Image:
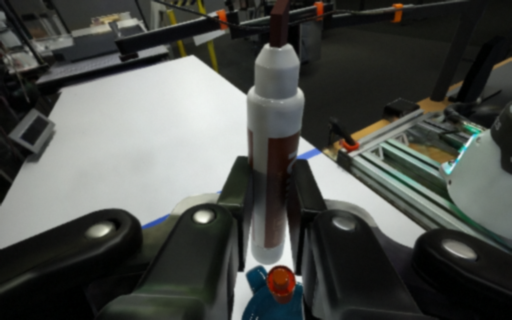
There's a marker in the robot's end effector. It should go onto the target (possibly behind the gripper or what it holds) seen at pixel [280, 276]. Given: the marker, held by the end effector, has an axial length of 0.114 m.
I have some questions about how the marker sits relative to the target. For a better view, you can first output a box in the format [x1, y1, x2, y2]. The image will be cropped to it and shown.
[210, 190, 320, 300]
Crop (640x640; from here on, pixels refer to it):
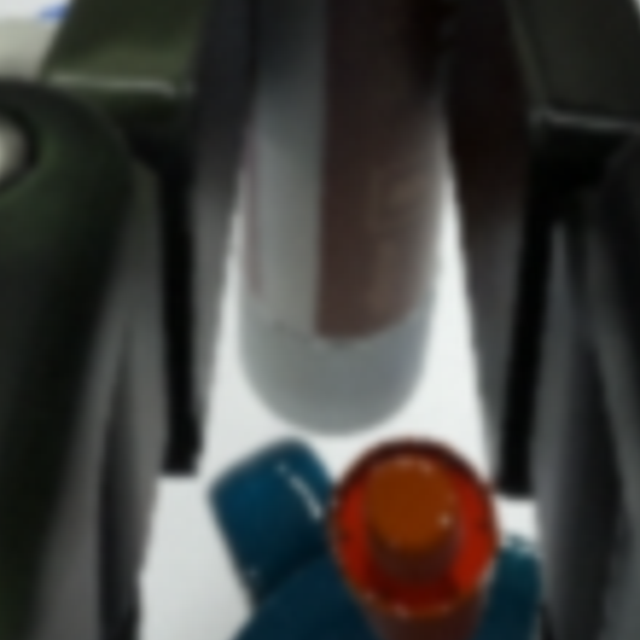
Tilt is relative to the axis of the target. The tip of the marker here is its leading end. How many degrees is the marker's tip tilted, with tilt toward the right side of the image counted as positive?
-7.1°
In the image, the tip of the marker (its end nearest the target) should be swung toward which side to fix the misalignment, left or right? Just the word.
right
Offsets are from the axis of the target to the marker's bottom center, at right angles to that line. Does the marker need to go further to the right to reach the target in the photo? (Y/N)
Y
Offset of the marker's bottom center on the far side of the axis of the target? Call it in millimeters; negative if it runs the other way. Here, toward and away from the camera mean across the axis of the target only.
3.6
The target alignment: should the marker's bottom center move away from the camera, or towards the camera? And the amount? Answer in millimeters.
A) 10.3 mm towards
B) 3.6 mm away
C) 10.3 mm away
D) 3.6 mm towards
D
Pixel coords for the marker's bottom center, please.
(332, 343)
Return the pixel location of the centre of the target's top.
(409, 501)
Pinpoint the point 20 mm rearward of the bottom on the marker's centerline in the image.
(338, 227)
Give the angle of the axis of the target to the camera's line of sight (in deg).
22.2
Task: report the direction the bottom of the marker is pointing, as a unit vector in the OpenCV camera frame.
[0.00, 0.76, 0.65]
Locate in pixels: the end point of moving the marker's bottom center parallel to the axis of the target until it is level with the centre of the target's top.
(358, 475)
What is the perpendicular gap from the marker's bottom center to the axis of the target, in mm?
6.2
